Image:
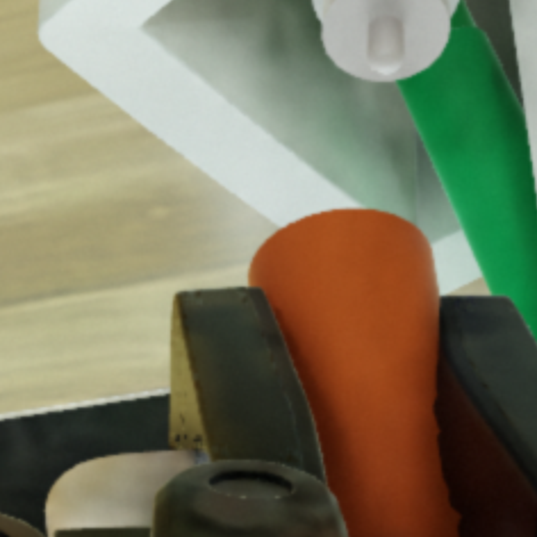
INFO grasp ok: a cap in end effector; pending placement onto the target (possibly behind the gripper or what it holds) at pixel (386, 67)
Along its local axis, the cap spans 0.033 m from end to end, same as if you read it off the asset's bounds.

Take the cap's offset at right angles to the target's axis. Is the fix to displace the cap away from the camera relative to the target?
Yes
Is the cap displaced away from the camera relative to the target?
No
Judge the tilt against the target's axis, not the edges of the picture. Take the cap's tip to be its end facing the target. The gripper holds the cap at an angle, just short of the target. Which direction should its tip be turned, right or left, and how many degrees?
Right, 5 degrees
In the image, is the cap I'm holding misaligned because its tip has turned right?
No
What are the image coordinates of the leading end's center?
(339, 267)
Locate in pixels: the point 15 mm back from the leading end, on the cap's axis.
(358, 408)
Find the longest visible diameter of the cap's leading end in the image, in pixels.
187
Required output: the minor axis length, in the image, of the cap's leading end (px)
117
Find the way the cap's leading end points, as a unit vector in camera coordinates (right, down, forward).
[0.00, -0.84, 0.55]
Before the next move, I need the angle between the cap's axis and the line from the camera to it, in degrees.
51
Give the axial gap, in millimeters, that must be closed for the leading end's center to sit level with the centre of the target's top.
26 mm
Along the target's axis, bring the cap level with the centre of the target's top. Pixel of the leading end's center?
(333, 55)
